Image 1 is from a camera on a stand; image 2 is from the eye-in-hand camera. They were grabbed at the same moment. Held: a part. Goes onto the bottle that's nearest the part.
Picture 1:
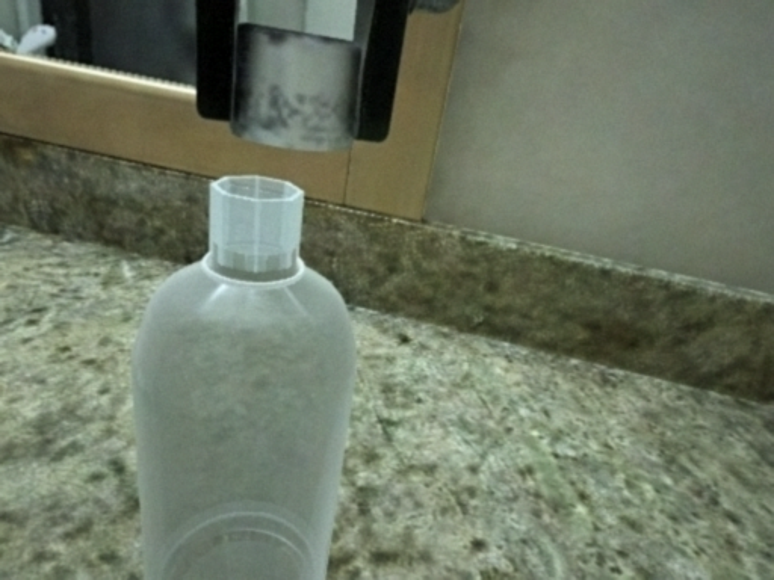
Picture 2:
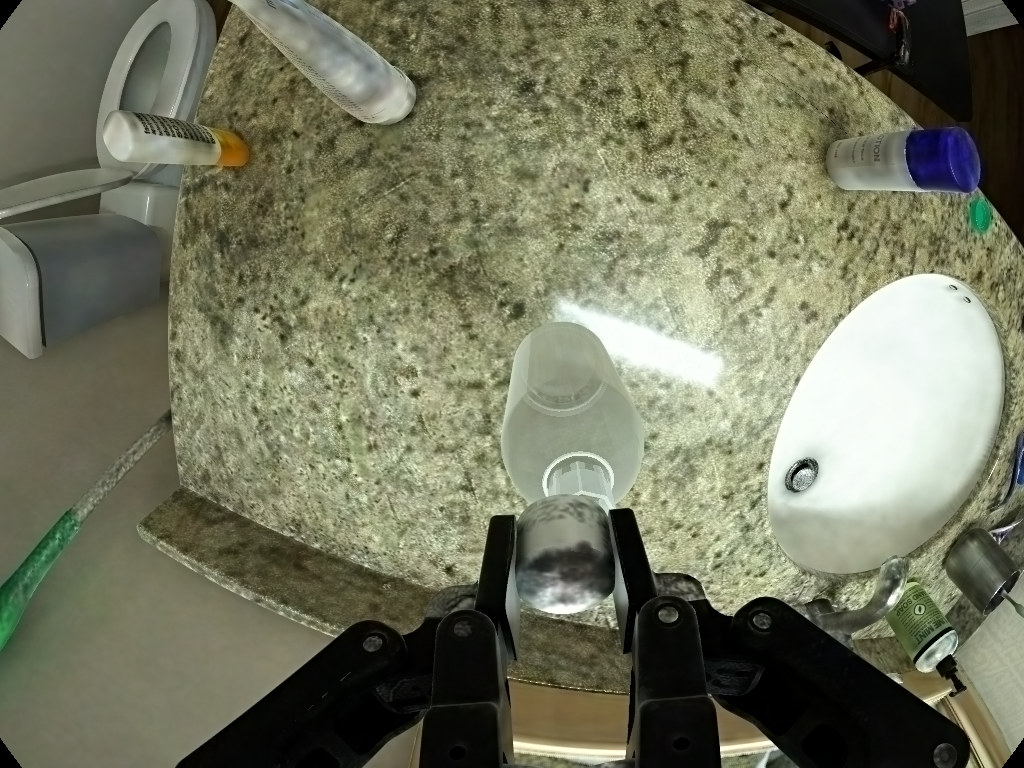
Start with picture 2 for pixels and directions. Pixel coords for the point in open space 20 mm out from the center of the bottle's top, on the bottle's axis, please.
(587, 558)
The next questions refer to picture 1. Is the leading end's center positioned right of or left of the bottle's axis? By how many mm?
Right, 7.3 mm
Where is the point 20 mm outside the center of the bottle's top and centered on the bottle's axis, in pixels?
(262, 105)
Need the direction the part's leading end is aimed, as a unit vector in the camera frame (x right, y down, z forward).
[-0.16, 0.90, 0.41]
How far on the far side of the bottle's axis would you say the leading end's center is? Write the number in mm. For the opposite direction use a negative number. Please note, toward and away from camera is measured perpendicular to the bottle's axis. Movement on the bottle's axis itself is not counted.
-7.2
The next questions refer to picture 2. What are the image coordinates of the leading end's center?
(563, 531)
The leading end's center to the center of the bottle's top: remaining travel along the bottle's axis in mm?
15.0 mm
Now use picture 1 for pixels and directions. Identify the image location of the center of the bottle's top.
(258, 187)
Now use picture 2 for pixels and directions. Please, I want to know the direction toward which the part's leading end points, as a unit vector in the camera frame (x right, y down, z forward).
[0.06, -0.37, 0.93]
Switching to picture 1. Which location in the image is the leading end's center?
(292, 137)
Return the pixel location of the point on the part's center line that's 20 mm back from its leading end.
(299, 43)
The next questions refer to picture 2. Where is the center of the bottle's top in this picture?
(583, 518)
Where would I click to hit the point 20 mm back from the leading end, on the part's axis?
(565, 580)
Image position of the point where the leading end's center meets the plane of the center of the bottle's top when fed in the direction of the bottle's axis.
(561, 502)
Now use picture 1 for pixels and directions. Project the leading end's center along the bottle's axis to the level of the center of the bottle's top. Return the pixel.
(287, 198)
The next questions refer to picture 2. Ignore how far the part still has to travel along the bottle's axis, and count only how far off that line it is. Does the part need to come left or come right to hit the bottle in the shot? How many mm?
Right, 6.8 mm
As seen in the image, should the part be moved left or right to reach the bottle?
Right
